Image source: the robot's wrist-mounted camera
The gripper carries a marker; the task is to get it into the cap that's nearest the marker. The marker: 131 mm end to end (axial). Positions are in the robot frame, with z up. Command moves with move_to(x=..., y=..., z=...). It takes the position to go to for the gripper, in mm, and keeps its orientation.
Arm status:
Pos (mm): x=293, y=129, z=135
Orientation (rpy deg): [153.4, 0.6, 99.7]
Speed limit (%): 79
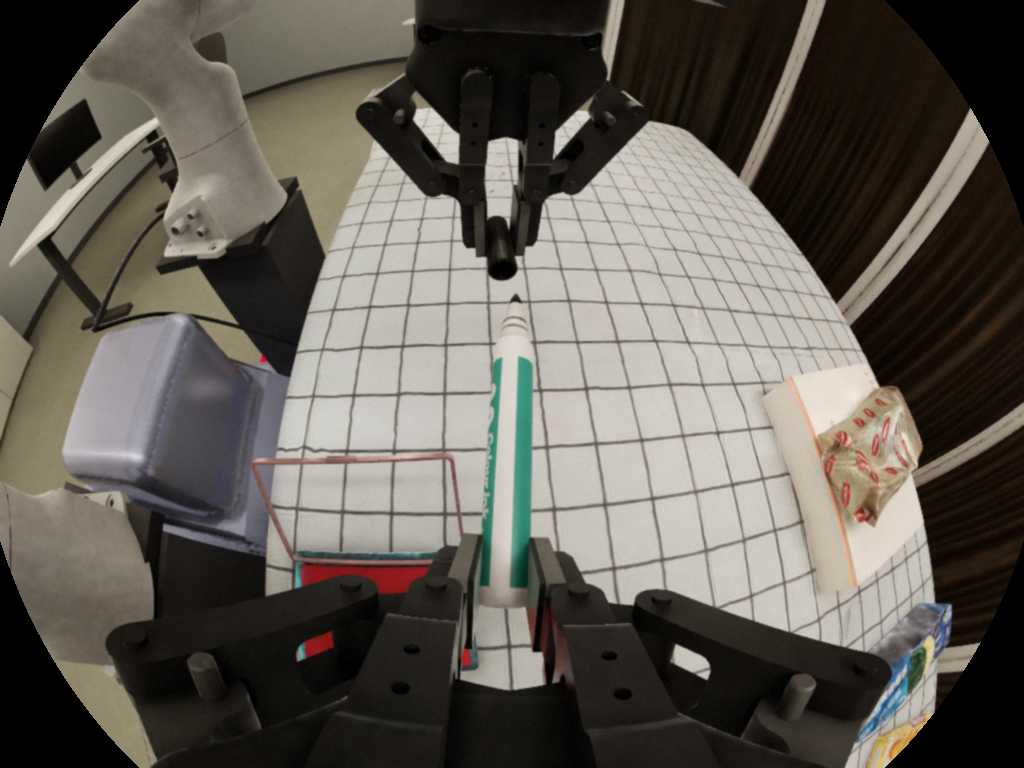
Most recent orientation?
[153.4, 0.6, 99.7]
